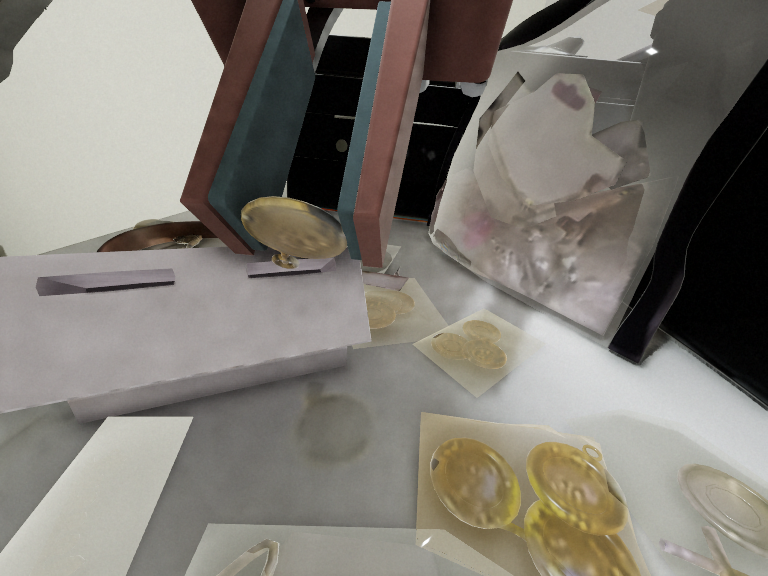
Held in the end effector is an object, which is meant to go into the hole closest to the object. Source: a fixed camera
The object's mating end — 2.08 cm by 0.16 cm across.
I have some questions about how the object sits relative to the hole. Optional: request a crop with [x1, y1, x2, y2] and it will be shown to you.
[130, 120, 360, 350]
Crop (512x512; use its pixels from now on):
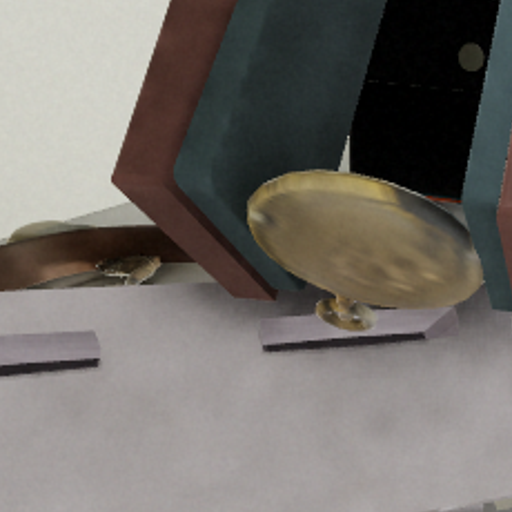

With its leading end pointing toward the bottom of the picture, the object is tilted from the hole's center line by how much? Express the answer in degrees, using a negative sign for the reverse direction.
9

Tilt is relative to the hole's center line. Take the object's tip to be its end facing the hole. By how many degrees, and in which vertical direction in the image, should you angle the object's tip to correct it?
9° up

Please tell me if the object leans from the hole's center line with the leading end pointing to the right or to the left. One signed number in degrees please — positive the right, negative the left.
-1

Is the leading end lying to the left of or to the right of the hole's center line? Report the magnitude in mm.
left, 2.5 mm

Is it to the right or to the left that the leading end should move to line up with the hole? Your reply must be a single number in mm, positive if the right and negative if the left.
2.5

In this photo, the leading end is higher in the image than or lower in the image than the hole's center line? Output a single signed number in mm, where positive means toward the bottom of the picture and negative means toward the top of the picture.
0.0

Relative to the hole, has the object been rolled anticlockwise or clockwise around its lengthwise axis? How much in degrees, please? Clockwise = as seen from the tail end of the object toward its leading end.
clockwise, 20°

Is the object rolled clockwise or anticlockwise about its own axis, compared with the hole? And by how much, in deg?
clockwise, 20°

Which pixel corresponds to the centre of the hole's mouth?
[364, 328]

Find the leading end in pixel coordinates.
[343, 325]

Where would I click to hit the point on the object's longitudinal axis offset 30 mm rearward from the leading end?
[388, 201]

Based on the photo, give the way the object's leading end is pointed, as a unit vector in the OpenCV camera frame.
[-0.41, 0.26, 0.87]

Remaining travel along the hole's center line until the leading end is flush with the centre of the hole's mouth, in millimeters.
Can't tell exactly when looking along the axis: about 0 to 5 mm. A look from the side would help.

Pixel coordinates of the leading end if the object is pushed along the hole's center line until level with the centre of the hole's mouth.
[343, 326]

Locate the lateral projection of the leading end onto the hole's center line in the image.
[365, 327]
